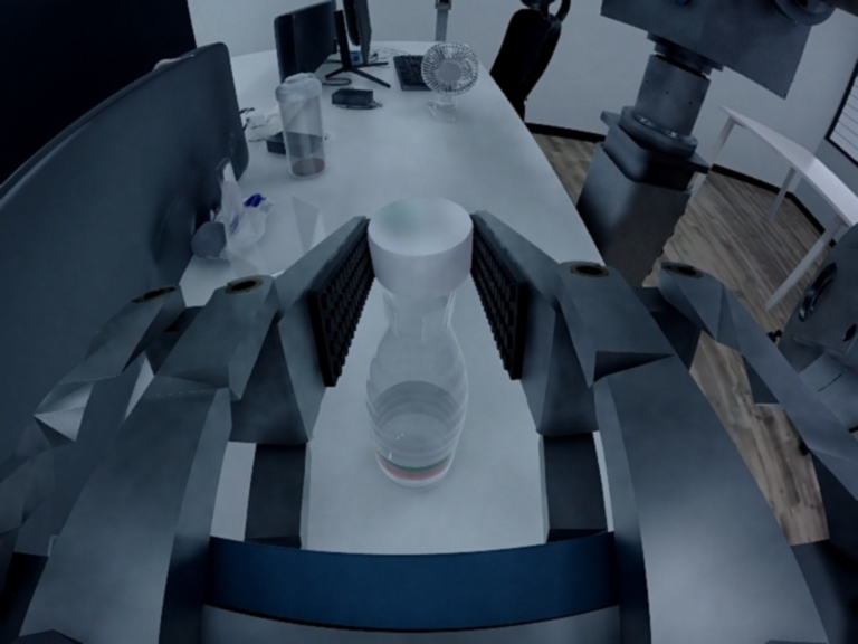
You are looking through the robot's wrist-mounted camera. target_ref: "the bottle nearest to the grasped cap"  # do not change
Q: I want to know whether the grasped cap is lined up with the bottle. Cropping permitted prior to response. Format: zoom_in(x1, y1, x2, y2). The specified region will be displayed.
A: zoom_in(350, 210, 520, 380)
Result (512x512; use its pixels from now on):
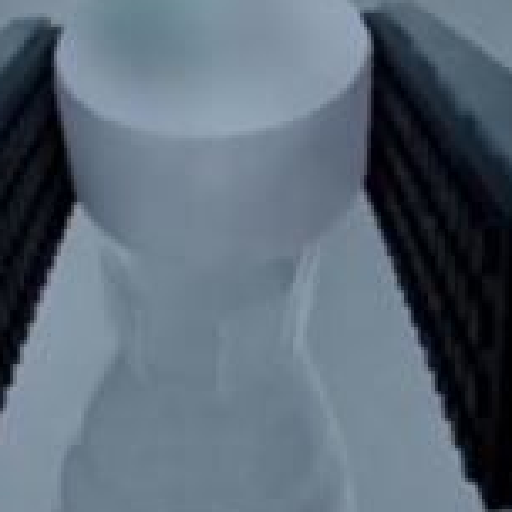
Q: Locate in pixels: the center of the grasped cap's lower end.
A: (219, 170)
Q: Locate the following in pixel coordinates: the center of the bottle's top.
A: (210, 242)
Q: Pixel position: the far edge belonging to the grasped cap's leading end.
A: (223, 83)
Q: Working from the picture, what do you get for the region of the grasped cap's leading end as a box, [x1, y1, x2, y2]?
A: [76, 83, 364, 276]
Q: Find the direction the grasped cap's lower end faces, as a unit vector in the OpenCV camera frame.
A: [0.03, 0.64, 0.76]
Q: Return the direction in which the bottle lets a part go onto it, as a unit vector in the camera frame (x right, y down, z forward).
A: [-0.05, 0.62, 0.78]
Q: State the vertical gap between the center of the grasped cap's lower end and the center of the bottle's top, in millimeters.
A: 16 mm
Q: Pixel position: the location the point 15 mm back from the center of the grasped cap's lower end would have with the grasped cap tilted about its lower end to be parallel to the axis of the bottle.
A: (224, 67)
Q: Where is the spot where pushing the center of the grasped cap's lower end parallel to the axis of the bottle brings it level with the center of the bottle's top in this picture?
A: (214, 265)
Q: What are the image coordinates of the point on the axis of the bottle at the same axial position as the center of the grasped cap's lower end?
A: (214, 147)
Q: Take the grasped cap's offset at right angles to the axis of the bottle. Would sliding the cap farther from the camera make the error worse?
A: No
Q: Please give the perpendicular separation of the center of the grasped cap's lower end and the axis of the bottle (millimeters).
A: 4 mm
